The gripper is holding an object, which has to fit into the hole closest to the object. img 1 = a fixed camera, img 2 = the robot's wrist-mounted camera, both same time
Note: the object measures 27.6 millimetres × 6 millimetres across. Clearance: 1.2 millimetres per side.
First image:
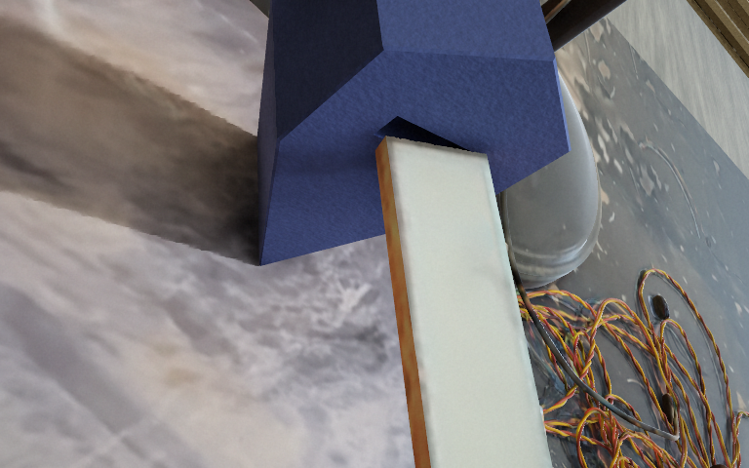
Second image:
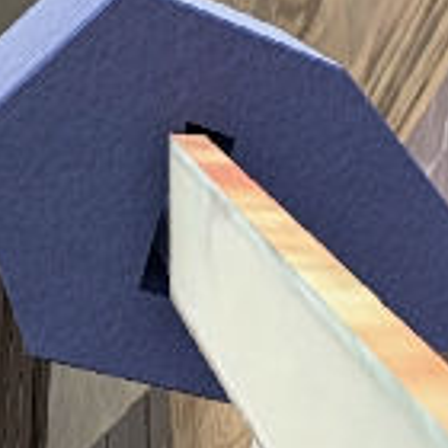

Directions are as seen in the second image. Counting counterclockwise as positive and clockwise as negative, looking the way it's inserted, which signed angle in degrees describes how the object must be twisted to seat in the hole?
-16°
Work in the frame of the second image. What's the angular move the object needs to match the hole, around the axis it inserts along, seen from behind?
16 degrees clockwise
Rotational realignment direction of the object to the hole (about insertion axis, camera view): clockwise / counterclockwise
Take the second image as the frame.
clockwise
